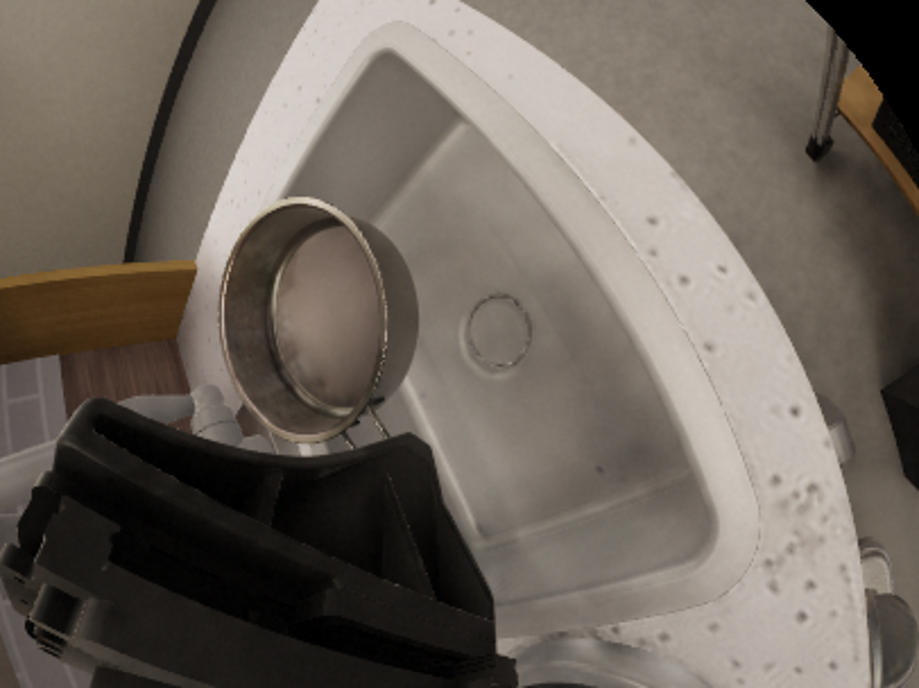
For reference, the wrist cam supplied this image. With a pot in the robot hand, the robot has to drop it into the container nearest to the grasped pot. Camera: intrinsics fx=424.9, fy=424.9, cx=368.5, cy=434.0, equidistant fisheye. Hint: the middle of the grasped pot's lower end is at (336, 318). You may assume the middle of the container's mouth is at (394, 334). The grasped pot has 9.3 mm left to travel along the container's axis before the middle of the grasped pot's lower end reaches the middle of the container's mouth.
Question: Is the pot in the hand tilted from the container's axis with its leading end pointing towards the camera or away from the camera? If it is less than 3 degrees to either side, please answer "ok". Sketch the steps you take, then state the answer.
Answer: If it were straight, the pot would be seen about 53° from end-on
It's seen about 43° from end-on
Its tail end leans 53 - 43 = 10° towards the camera, so its leading end points away from the camera
So: away
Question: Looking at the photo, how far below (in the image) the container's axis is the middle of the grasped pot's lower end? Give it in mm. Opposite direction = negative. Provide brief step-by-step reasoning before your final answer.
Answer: Leading end at (336, 318), container at (394, 334)
Gap along the axis ≈ 9.3 mm
Pushed straight in, it lands at (352, 317)
Its miss has a component of 18.3 px up in the image
Scale that way ≈ 2.32 px/mm
Offset = 18.3 / 2.32 = 7.9 mm
So: -7.9
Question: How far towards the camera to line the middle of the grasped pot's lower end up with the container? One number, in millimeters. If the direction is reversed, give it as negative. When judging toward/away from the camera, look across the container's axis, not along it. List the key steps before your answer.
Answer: Leading end at (336, 318), container at (394, 334)
Gap along the axis ≈ 9.3 mm
Pushed straight in, it lands at (352, 317)
Its miss has a component of 41.1 px away from the camera
Scale that way ≈ 1.56 px/mm
Offset = 41.1 / 1.56 = 26.3 mm
So: 26.3
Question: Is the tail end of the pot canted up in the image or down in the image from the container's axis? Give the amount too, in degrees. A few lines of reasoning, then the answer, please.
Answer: Leading end at (336, 318)
20 mm back along its center line: (302, 320)
If it were straight, that would be at (297, 319)
The difference has a component of 1.0 px down in the image
At about 2.44 px/mm, that's 1.0 / 2.44 = 0.4 mm
Its tail end leans asin(0.4 / 20) = 1° that way, so its leading end points up in the image
So: 1 degree down
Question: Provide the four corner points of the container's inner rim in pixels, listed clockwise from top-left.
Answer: (381, 38), (724, 556), (398, 622), (248, 257)
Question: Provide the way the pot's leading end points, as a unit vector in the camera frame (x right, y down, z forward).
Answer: [0.62, -0.24, 0.75]
